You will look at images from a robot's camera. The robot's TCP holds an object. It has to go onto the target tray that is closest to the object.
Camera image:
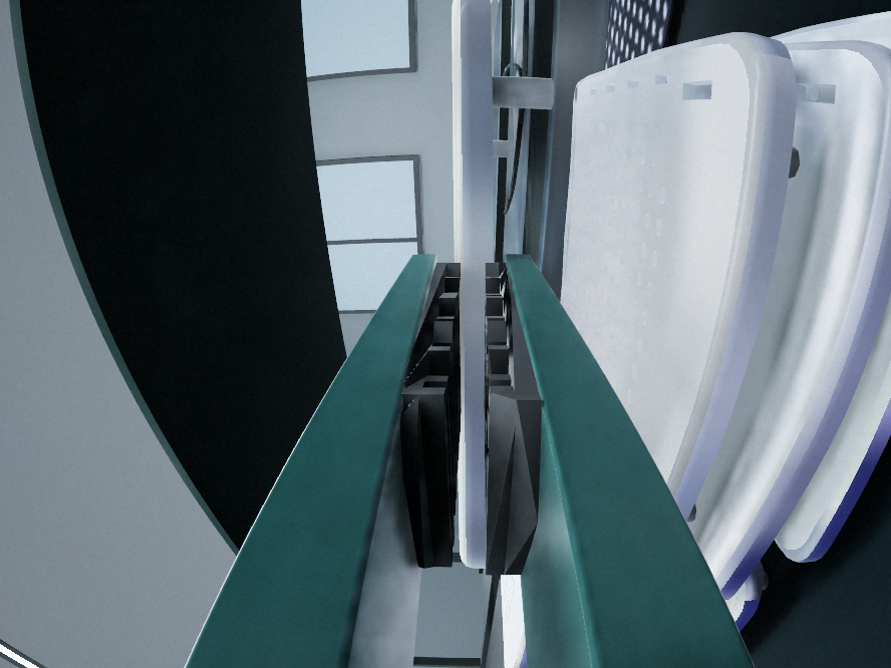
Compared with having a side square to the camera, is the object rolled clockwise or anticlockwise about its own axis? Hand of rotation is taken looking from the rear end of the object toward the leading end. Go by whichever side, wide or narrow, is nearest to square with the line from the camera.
Clockwise
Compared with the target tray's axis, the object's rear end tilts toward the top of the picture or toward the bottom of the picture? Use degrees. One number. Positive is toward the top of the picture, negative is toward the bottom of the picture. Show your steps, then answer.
Leading end at (522, 272)
10 mm back along its center line: (487, 271)
If it were straight, that would be at (486, 271)
The difference has a component of 0.6 px toward the bottom of the picture
At about 3.56 px/mm, that's 0.6 / 3.56 = 0.2 mm
Its rear end leans asin(0.2 / 10) = 1° that way, so its leading end points toward the top of the picture
So: -1
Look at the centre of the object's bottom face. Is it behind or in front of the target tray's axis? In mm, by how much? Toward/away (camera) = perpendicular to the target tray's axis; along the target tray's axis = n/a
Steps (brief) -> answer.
Leading end at (522, 272), target tray at (605, 278)
Gap along the axis ≈ 21.3 mm
Pushed straight on, it lands at (596, 274)
Its miss has a component of 9.7 px away from the viewer
Scale that way ≈ 0.99 px/mm
Offset = 9.7 / 0.99 = 9.8 mm
So: 9.8 mm behind
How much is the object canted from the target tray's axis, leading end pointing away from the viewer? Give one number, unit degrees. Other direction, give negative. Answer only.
1
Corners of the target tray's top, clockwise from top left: (572, 74), (768, 21), (618, 608), (551, 356)
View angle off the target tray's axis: 73°
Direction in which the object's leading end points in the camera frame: [1.00, -0.01, 0.00]
